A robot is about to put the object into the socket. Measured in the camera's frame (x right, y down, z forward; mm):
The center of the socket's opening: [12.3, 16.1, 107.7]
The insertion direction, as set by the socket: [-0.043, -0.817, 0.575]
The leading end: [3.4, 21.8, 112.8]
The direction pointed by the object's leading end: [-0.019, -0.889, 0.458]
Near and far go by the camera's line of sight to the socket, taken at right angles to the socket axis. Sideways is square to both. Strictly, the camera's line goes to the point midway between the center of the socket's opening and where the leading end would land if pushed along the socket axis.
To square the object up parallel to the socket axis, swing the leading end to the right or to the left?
left
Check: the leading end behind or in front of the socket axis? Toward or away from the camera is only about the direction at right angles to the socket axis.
behind
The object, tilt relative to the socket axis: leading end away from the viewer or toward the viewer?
toward
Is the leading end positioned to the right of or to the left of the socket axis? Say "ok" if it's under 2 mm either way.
left
